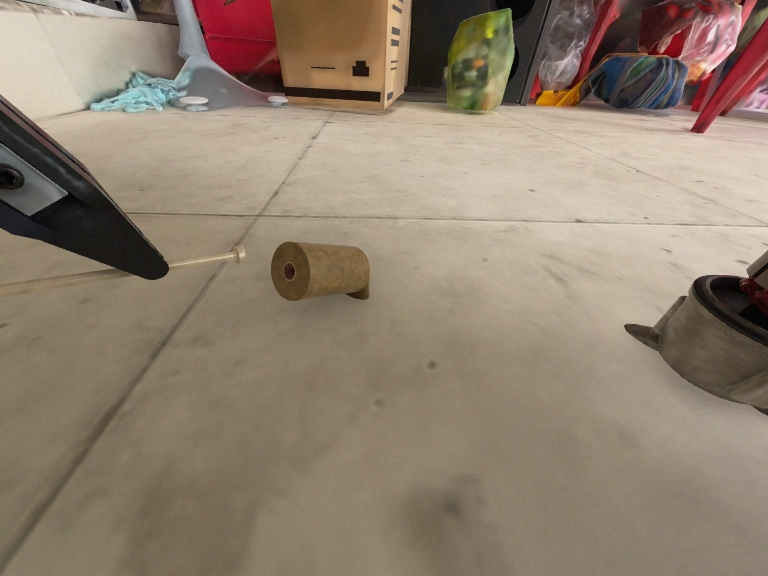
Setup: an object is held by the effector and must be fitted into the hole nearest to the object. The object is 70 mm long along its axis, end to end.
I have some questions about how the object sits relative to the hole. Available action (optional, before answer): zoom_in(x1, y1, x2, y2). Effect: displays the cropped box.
zoom_in(170, 150, 350, 330)
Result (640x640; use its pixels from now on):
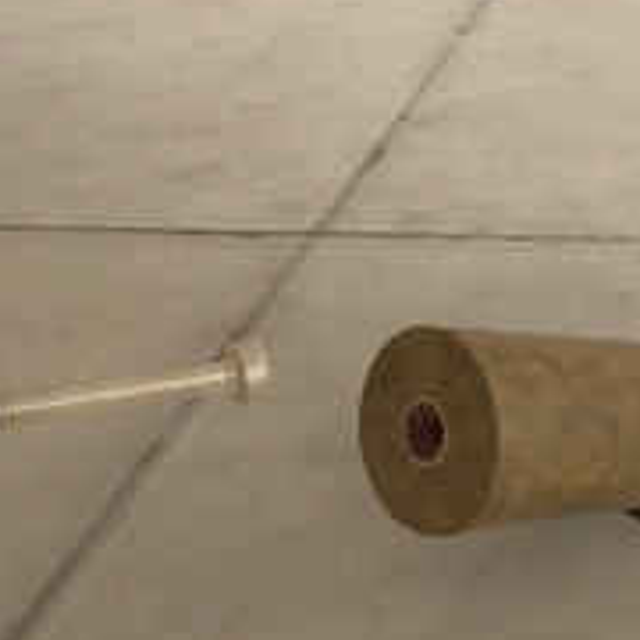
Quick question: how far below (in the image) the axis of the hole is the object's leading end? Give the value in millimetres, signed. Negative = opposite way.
-8.5
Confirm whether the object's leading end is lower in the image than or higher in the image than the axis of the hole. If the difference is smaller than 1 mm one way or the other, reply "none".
higher
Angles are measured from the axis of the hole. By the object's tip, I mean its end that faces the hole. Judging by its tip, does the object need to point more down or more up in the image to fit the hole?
down
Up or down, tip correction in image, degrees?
Down 10°
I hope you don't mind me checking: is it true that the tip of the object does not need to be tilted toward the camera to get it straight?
Yes
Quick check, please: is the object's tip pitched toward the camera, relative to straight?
Yes
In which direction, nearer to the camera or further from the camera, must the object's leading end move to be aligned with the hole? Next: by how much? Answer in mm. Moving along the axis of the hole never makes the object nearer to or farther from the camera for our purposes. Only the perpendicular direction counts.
nearer, 1.2 mm
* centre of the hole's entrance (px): (424, 432)
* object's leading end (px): (264, 370)
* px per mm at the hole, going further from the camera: 4.5
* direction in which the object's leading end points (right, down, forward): [0.69, -0.24, 0.68]
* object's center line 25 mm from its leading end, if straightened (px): (32, 364)
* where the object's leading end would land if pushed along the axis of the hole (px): (416, 374)
